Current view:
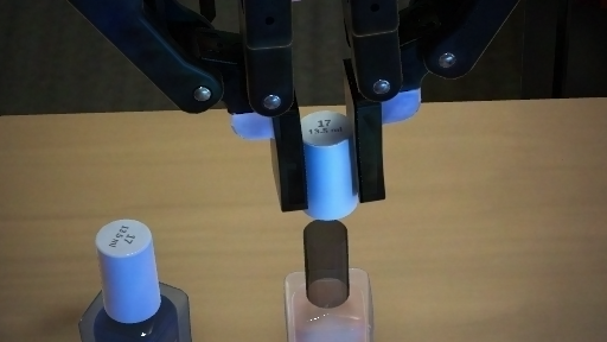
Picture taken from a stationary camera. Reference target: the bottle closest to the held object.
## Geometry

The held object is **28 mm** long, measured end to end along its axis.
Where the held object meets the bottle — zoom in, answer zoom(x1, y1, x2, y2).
zoom(230, 80, 430, 280)
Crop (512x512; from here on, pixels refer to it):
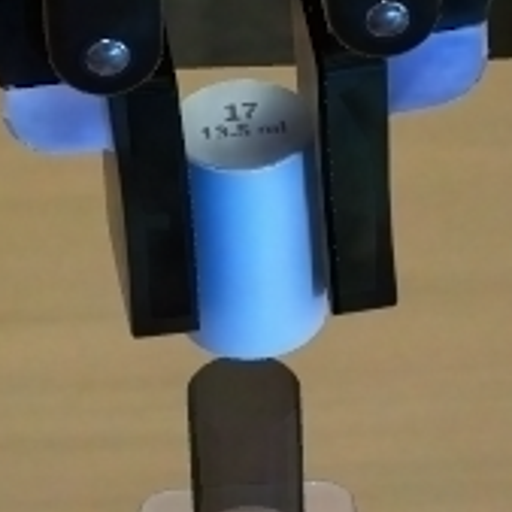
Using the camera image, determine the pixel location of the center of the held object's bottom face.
[251, 310]
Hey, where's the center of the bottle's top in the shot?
[243, 391]
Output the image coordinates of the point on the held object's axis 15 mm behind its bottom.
[246, 209]
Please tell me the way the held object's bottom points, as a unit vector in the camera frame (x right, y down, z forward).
[0.05, 0.76, 0.65]
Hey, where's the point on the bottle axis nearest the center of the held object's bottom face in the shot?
[241, 334]
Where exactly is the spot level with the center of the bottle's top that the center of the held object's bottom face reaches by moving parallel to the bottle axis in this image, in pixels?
[253, 367]
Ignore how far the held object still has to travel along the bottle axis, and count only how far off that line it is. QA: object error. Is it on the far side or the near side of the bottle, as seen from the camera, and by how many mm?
Far side, 4 mm
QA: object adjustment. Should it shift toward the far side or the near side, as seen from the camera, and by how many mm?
Near side, 4 mm
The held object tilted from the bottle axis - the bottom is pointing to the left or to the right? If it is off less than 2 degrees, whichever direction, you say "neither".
neither
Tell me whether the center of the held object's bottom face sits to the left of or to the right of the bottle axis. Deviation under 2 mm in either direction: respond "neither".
neither
